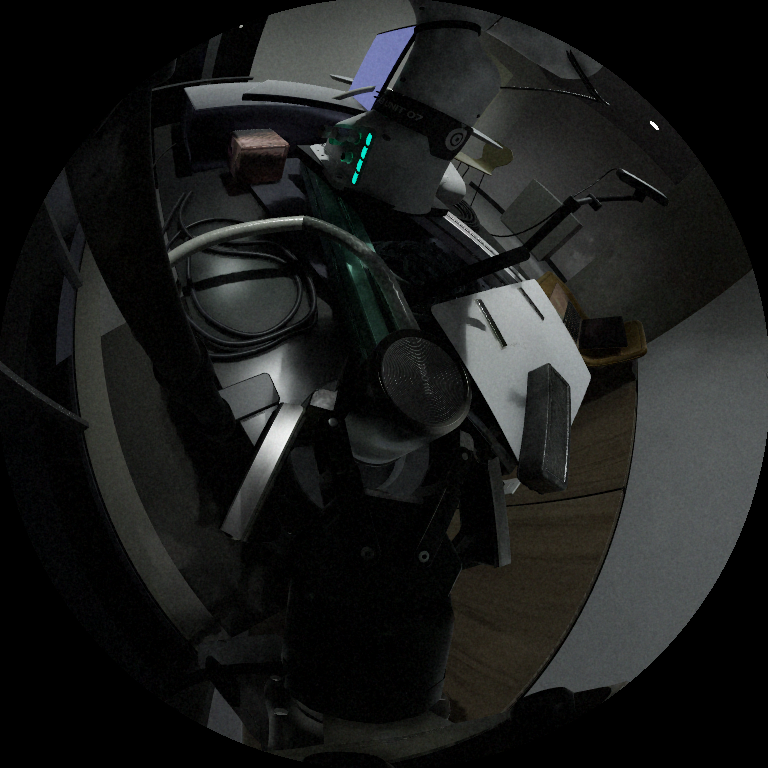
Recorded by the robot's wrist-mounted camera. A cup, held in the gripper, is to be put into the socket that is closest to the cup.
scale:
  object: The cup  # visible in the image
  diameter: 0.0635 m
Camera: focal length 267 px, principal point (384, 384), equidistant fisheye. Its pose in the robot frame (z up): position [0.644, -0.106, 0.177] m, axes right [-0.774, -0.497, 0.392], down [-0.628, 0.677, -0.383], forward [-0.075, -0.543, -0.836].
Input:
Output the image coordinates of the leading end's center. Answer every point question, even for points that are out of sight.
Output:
(373, 421)
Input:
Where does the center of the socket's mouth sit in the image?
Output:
(365, 446)
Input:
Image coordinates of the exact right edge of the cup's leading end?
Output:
(413, 425)
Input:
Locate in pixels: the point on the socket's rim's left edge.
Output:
(319, 441)
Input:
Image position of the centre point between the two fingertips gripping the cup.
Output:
(402, 370)
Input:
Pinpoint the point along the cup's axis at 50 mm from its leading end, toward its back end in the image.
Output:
(407, 392)
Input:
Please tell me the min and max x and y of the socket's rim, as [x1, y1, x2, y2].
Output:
[319, 402, 406, 492]
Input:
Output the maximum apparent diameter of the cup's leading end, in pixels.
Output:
91 px
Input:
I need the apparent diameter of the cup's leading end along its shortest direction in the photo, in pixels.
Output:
81 px
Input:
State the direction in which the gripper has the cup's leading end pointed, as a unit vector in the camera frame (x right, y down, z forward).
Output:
[-0.40, 0.41, 0.82]
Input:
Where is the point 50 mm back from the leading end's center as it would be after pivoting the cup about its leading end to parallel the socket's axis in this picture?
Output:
(407, 395)
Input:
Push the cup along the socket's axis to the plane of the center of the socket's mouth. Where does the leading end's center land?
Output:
(366, 425)
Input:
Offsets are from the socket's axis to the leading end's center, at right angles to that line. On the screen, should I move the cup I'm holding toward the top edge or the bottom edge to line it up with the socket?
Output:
bottom
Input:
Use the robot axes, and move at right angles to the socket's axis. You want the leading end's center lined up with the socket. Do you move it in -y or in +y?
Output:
+y
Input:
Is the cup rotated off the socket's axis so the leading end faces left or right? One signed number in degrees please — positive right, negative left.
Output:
0
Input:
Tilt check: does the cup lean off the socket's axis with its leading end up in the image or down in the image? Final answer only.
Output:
down
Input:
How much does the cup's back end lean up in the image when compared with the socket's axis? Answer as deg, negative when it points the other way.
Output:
2
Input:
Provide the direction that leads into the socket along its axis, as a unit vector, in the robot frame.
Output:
[0.00, 0.00, -1.00]
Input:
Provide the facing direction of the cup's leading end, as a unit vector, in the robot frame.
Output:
[-0.02, 0.03, -1.00]
